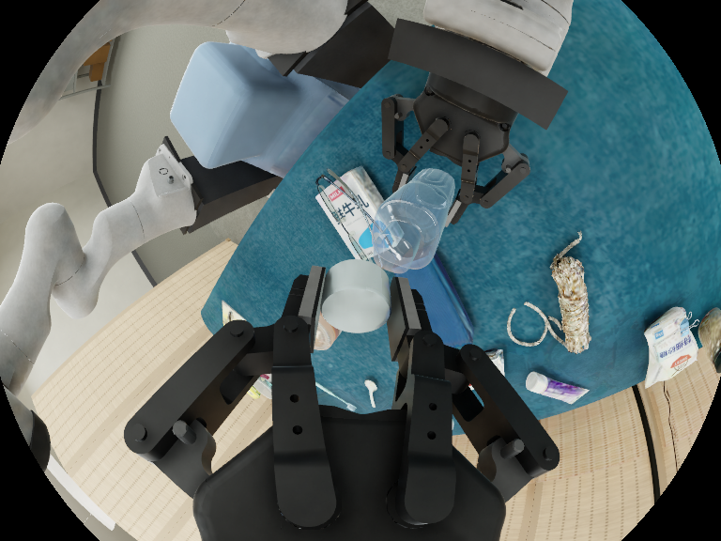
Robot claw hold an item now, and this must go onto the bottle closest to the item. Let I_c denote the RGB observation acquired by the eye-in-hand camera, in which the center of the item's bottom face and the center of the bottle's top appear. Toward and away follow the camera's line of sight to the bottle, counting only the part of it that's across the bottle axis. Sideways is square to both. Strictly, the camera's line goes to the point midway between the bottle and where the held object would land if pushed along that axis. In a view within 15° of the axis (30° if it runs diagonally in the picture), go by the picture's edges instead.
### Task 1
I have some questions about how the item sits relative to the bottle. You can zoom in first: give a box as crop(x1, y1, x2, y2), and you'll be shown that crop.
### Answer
crop(270, 220, 400, 350)
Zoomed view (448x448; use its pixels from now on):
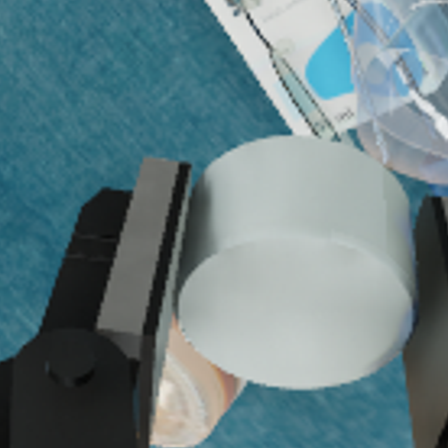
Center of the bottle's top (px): [422, 119]
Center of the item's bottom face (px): [299, 225]
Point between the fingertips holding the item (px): [299, 254]
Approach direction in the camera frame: [0.39, -0.49, 0.78]
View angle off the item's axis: 45°
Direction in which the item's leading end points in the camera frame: [0.02, -0.67, 0.75]
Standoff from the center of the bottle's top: 38 mm
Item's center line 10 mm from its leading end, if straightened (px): [270, 263]
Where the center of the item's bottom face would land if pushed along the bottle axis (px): [384, 113]
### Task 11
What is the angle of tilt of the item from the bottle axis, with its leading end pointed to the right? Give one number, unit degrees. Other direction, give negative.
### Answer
-24
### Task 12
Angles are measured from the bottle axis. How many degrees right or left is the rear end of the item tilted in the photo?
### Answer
24° right.
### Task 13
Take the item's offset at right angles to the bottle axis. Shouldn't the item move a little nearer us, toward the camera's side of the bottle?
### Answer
Yes
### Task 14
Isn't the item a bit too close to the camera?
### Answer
No
